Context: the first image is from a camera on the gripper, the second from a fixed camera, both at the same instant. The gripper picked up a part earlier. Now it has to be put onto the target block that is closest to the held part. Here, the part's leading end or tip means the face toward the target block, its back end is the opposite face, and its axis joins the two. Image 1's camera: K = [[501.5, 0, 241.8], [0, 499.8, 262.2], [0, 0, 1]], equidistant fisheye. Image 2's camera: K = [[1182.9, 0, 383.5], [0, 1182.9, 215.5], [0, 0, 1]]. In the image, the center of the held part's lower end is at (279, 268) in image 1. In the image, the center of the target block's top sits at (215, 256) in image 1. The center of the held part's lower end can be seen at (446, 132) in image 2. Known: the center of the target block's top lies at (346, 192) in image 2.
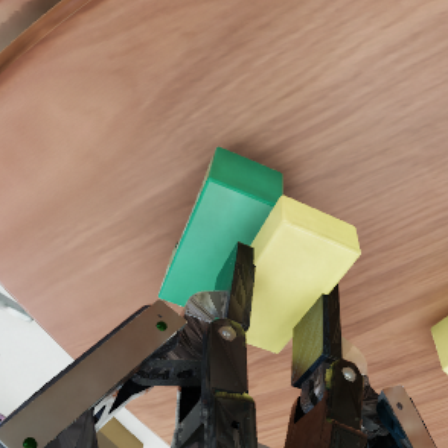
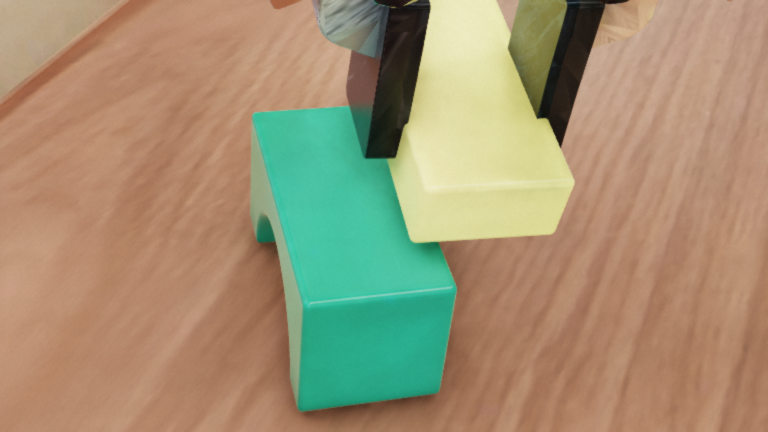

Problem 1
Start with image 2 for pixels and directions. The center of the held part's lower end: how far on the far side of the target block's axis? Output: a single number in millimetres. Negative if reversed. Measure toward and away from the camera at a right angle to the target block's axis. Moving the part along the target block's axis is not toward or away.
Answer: 16
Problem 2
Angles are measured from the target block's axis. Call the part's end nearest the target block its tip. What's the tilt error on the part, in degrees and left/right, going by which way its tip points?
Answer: 3° left
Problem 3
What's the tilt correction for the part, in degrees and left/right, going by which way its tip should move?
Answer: 3° right
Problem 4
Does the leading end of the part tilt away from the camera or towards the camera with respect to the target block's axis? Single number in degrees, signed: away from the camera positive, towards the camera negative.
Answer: 6
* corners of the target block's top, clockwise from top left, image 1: (208, 177), (284, 209), (221, 322), (155, 297)
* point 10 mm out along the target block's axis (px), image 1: (211, 272)
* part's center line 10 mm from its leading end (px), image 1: (278, 287)
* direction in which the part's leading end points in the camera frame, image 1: [0.09, -0.67, 0.74]
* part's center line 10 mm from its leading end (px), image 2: (455, 95)
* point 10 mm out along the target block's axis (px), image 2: (349, 151)
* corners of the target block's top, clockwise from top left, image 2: (251, 109), (384, 100), (458, 289), (300, 305)
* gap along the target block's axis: 5 mm
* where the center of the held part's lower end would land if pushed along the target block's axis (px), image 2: (443, 153)
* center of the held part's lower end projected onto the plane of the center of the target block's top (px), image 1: (280, 259)
